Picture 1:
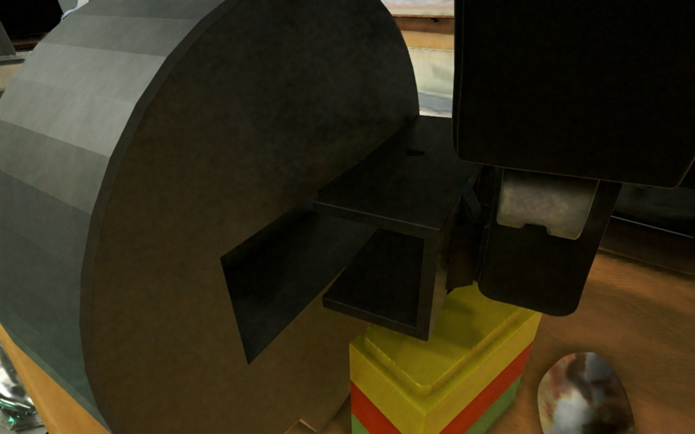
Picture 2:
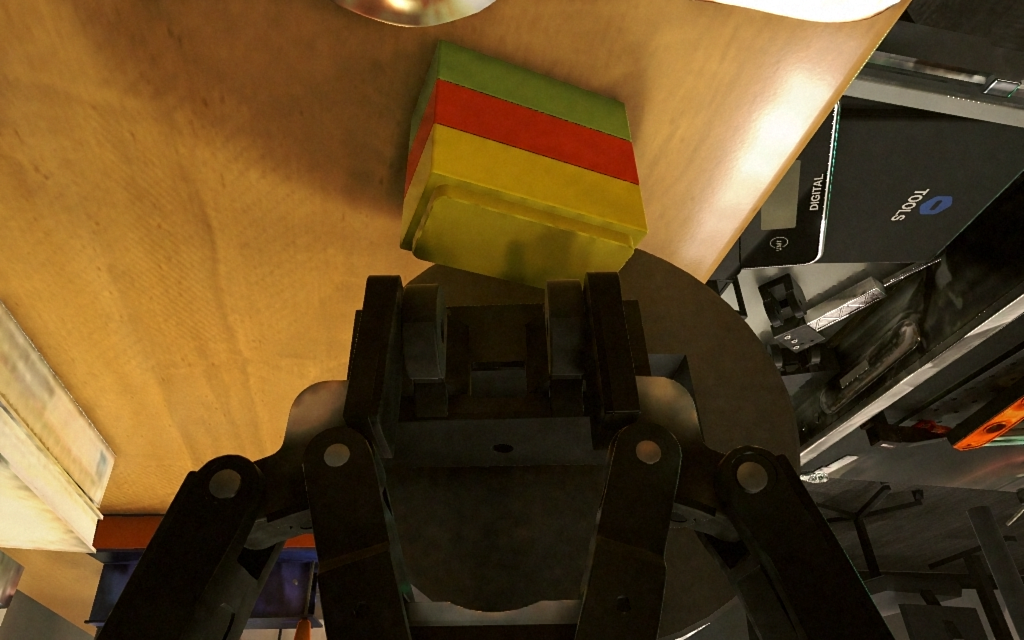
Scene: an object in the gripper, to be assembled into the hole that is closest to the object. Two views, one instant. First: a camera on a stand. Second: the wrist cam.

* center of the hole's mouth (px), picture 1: [328, 236]
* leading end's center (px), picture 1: [374, 194]
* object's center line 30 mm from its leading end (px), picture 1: [465, 213]
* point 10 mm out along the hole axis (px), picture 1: [356, 246]
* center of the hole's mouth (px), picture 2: [573, 403]
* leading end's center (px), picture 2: [502, 412]
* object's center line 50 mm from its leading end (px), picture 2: [493, 315]
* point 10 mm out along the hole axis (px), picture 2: [578, 387]
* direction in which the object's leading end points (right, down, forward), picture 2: [0.03, 0.57, 0.82]
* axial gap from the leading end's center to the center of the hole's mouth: 3.8 mm
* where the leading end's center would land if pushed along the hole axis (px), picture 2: [501, 418]
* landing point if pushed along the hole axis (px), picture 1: [364, 191]

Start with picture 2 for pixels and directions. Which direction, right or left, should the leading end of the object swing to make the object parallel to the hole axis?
left

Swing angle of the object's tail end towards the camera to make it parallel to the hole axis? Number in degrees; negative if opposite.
-1

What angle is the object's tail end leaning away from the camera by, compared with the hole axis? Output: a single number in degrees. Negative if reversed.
-1

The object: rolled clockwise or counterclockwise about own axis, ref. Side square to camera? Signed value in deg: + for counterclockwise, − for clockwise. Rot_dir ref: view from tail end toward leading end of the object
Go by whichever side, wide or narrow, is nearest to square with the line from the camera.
-4

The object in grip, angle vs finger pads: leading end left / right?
right

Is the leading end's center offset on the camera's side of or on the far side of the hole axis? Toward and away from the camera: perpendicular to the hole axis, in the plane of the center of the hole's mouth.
camera's side

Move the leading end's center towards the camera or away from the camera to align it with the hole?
away

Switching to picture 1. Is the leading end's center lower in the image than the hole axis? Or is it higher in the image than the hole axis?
higher

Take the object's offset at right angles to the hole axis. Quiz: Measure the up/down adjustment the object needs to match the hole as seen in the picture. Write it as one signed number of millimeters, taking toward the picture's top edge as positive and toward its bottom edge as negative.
-17.2 mm
